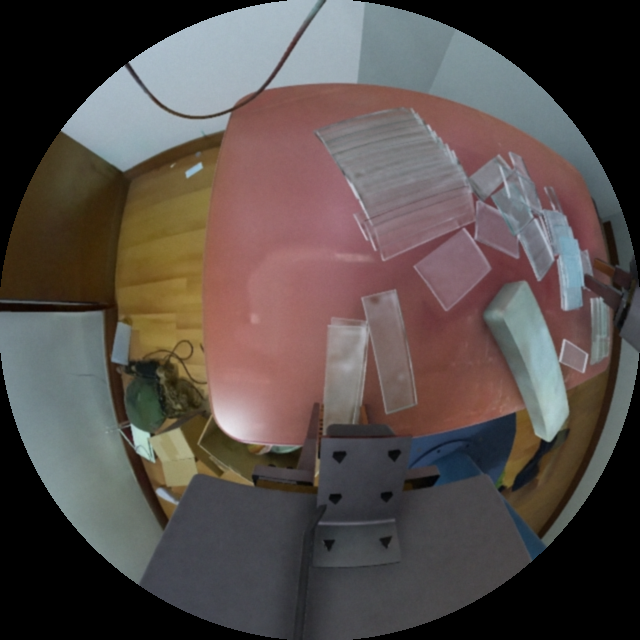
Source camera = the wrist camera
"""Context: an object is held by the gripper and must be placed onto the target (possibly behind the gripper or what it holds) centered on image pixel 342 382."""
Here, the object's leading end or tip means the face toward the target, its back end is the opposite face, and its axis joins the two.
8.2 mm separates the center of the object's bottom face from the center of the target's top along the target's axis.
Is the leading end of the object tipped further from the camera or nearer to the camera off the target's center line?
nearer
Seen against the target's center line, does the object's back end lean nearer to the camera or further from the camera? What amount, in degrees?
further, 7°
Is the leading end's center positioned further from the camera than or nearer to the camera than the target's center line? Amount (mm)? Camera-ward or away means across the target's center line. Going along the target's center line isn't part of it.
further, 4.4 mm
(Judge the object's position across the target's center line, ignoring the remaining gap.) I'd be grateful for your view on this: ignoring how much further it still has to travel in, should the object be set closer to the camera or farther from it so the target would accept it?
closer
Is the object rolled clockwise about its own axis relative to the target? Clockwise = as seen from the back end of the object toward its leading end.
no
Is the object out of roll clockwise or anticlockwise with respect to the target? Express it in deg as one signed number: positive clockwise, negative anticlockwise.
-3
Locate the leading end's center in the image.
(343, 392)
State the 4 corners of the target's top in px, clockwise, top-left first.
(331, 316), (367, 320), (351, 438), (318, 435)
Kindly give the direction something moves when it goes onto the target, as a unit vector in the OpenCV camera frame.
[0.04, -0.02, 1.00]
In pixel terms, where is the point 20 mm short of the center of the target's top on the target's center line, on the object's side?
(344, 391)
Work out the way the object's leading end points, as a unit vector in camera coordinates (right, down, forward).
[0.03, -0.14, 0.99]
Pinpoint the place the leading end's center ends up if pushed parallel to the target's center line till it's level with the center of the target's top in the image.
(342, 388)
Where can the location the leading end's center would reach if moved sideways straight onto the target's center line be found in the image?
(343, 386)
